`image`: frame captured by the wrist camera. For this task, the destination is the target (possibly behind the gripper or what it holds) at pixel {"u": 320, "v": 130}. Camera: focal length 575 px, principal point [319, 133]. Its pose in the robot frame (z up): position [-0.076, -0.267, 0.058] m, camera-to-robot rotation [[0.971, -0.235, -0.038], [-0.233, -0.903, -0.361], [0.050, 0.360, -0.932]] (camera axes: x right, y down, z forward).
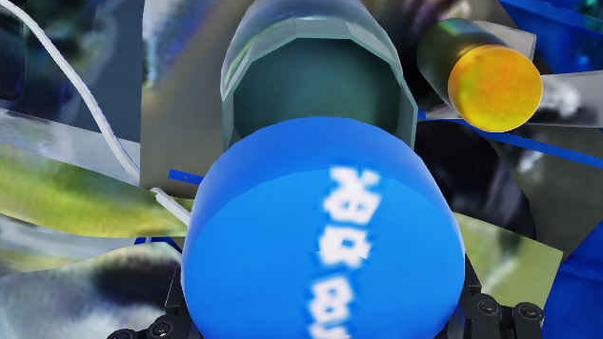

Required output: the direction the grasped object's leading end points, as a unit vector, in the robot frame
[0.01, 0.10, -1.00]
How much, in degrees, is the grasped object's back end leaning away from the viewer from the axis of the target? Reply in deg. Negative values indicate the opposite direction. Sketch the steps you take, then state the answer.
If it were straight, the grasped object would be seen about 30° from end-on
It's seen about 36° from end-on
Its back end leans 36 - 30 = 6° away from the viewer, so its leading end points toward the viewer
Answer: 6
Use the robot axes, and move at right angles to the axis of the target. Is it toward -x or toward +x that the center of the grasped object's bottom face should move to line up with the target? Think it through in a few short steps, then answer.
Move to the right ≈ 4.3 mm, along [0.99, -0.13, 0.00]
Move away from the viewer ≈ -18.2 mm, along [-0.13, -0.99, 0.00]
x: 4.3 × 0.99 + -18.2 × -0.13 = 6.6 mm
Answer: +x
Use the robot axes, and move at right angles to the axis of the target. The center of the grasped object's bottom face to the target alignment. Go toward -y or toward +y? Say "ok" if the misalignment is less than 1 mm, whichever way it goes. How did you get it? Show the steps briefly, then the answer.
Move to the right ≈ 4.3 mm, along [0.99, -0.13, 0.00]
Move away from the viewer ≈ -18.2 mm, along [-0.13, -0.99, 0.00]
y: 4.3 × -0.13 + -18.2 × -0.99 = 17.5 mm
Answer: +y
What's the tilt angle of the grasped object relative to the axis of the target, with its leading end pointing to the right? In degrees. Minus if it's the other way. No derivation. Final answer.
0
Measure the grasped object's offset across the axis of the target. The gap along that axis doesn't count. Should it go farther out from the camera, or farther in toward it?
Farther in toward the camera, 18.2 mm.
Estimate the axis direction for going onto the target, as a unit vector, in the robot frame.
[0.00, 0.00, -1.00]
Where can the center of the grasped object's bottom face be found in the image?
[317, 227]
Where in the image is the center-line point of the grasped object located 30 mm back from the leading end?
[325, 298]
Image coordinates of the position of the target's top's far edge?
[329, 216]
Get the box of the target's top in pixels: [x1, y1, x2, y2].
[221, 32, 417, 216]
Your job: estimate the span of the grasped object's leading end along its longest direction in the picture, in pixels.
249 px
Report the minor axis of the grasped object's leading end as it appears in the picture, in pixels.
202 px
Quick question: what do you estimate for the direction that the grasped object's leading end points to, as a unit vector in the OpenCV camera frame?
[-0.06, -0.45, 0.89]
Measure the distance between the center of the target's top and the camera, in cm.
19.4 cm
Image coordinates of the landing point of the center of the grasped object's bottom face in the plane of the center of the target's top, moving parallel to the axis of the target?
[313, 180]
